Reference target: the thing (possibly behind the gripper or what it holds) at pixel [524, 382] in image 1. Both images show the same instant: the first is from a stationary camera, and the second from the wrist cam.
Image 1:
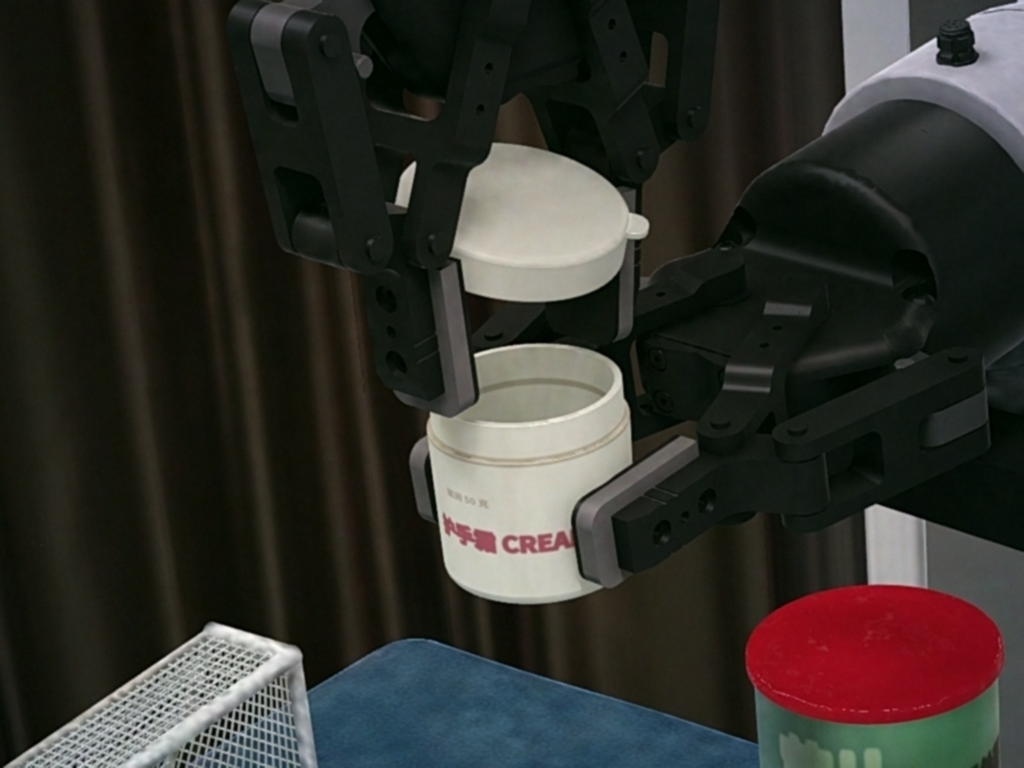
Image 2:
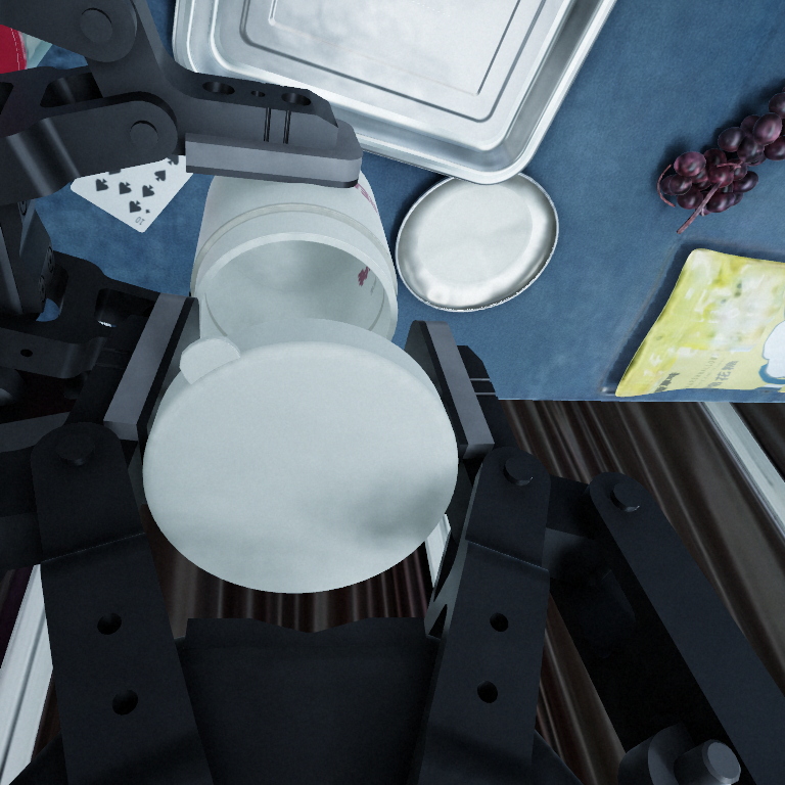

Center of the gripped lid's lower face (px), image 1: (508, 239)
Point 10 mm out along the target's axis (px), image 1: (520, 343)
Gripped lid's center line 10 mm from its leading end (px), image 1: (514, 201)
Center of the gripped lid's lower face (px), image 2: (305, 450)
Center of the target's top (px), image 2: (298, 322)
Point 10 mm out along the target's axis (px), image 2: (299, 352)
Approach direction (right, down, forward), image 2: [-0.14, -0.72, 0.68]
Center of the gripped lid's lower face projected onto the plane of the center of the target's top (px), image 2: (299, 324)
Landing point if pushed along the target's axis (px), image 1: (522, 382)
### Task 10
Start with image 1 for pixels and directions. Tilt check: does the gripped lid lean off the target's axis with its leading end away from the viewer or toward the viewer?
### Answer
Away
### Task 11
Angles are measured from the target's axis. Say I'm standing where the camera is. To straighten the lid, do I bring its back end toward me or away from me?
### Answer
Away
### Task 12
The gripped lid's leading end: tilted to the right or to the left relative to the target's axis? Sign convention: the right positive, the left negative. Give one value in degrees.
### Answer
-12.8
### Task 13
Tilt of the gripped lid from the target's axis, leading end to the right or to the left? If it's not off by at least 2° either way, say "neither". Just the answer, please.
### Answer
Left
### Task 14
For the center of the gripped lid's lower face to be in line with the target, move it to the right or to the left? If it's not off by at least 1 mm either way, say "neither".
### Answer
neither
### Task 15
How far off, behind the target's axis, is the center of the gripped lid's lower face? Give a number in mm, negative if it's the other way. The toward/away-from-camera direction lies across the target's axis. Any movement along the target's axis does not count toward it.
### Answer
0.2
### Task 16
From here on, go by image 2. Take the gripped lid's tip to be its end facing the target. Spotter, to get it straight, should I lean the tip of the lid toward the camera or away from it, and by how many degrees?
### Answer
Toward the camera, 16.1°
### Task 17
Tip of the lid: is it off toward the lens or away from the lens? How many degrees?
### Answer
Away from the lens, 16.1°
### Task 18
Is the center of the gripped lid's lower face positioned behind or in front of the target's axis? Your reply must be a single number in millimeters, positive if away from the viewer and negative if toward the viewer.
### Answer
0.5
